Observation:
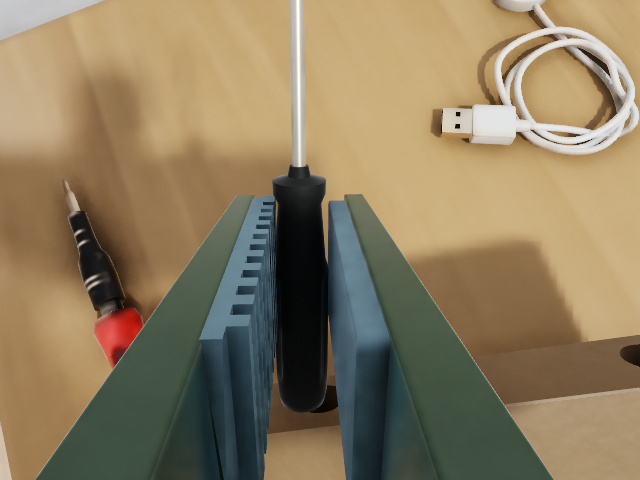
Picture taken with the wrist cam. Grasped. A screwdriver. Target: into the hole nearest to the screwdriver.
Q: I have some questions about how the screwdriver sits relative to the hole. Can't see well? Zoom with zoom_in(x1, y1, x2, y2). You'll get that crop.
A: zoom_in(180, 180, 480, 480)
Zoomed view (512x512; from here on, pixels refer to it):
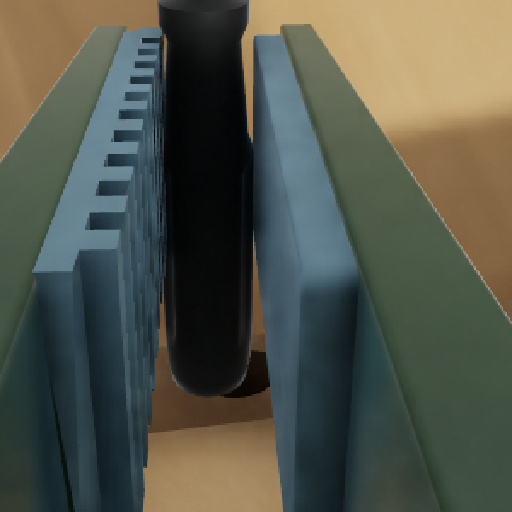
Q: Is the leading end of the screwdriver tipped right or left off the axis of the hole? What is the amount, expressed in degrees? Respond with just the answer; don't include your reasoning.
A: 8° left
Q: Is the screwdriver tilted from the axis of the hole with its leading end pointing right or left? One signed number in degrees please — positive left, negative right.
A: +8
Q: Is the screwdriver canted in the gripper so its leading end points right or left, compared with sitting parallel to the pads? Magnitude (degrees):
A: 0°
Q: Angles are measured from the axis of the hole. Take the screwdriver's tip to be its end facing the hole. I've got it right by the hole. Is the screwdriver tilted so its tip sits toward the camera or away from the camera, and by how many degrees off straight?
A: Tip away from the camera, 10°
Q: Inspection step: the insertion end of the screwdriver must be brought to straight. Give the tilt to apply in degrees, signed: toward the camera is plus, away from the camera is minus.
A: 10°
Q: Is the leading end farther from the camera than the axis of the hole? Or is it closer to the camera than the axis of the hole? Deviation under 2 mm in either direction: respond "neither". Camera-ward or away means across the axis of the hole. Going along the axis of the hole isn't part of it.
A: closer
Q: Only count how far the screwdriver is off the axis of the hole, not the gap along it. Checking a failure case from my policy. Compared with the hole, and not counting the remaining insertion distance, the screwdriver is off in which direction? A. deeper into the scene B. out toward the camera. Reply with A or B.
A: B
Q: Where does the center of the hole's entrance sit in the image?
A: [243, 372]
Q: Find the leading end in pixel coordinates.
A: [209, 375]
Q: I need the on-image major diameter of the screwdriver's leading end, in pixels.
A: 76
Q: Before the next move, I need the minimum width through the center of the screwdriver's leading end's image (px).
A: 54
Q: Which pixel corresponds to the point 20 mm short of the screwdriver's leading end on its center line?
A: [207, 236]
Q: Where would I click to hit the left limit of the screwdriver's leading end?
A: [171, 379]
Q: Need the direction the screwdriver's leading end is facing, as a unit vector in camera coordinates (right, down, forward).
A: [0.00, 0.93, 0.38]
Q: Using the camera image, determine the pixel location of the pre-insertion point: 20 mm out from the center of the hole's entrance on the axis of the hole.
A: [218, 241]
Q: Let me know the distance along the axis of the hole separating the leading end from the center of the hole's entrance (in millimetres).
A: 7.3
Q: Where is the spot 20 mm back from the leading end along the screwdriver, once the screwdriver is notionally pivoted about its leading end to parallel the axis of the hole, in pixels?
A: [179, 226]
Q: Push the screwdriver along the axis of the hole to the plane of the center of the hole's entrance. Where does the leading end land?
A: [219, 426]
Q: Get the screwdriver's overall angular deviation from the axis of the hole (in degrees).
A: 13
